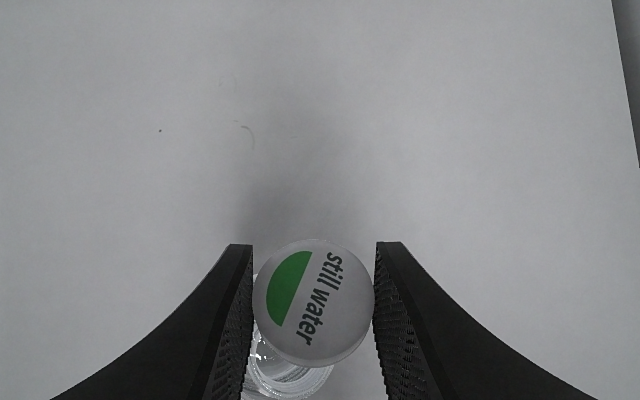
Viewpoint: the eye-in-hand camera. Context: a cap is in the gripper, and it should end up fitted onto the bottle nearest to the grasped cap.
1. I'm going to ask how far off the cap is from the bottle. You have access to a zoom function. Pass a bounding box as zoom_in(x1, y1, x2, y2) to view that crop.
zoom_in(150, 90, 460, 400)
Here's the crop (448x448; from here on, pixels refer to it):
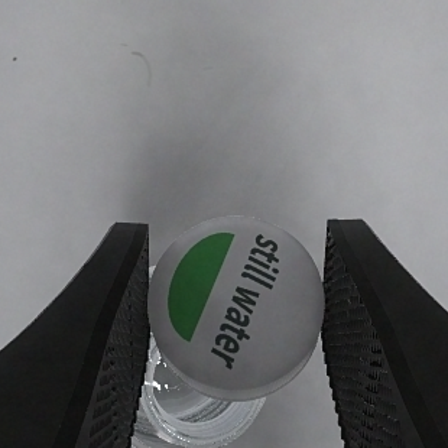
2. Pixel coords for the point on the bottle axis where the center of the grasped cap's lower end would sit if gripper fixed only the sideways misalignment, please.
(216, 394)
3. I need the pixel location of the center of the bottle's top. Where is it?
(205, 382)
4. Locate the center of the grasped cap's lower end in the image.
(236, 314)
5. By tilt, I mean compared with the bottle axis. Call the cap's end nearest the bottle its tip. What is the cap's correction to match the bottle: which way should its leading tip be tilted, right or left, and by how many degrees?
Left, 9.0 degrees
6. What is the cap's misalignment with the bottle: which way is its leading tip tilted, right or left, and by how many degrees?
Right, 9.0 degrees
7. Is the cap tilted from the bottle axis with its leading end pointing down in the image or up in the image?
Down
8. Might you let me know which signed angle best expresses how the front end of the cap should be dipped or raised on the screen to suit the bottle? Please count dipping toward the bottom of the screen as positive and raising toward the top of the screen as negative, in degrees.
-15.8°
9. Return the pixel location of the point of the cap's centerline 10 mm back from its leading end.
(236, 299)
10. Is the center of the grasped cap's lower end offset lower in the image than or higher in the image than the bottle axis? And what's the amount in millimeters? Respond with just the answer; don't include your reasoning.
Higher, 14 mm
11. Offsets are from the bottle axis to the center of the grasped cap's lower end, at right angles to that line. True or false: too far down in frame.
False
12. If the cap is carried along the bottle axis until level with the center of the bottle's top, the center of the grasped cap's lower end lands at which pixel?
(222, 313)
